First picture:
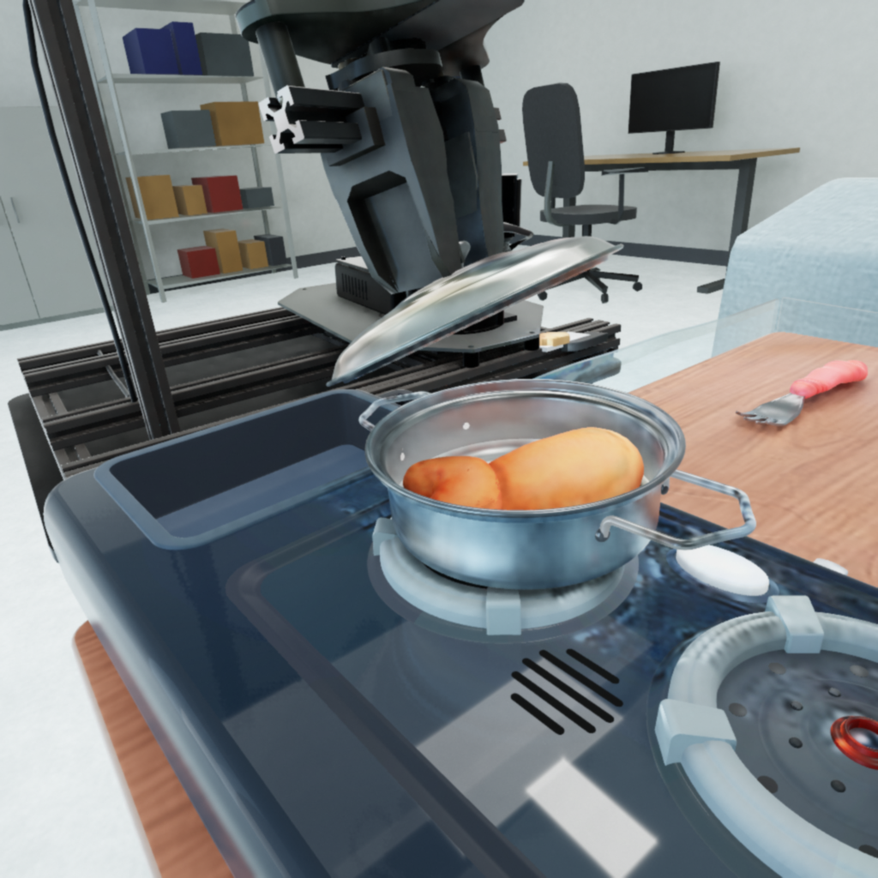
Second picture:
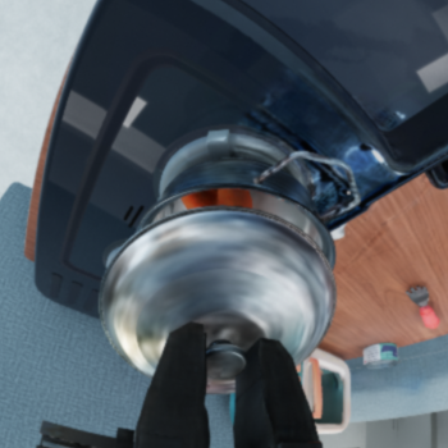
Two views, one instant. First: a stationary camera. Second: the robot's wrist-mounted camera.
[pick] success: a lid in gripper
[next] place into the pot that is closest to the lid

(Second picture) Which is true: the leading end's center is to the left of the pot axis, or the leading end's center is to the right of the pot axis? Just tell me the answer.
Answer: Left

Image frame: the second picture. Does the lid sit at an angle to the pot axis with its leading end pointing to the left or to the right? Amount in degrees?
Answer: 8° left

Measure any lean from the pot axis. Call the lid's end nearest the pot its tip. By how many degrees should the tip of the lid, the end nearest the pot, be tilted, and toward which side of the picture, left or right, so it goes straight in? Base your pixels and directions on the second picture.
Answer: 8° to the right

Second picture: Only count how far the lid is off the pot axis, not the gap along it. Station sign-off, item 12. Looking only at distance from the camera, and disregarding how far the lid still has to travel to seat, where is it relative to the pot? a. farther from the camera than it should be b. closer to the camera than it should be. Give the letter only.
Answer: b

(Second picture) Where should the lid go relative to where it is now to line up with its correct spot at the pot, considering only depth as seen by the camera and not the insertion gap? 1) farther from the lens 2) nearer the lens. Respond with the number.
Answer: 1

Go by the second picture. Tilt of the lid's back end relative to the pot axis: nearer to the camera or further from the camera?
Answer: Nearer
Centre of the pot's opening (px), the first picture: (519, 432)
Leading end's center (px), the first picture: (473, 324)
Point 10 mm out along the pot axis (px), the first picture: (519, 404)
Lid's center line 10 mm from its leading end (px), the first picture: (459, 293)
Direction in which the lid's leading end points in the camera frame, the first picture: [0.42, 0.90, 0.14]
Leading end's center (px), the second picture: (219, 320)
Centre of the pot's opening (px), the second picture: (233, 264)
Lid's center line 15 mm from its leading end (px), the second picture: (221, 348)
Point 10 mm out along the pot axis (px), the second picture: (231, 281)
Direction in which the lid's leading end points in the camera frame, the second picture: [-0.05, -0.60, 0.80]
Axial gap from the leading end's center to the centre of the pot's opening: 36.6 mm
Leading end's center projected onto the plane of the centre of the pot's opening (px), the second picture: (228, 247)
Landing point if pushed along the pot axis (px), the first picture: (477, 434)

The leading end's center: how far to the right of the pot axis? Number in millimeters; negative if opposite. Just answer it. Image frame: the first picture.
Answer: -13.8

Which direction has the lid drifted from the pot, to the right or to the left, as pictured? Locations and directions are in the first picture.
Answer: It has drifted to the left.
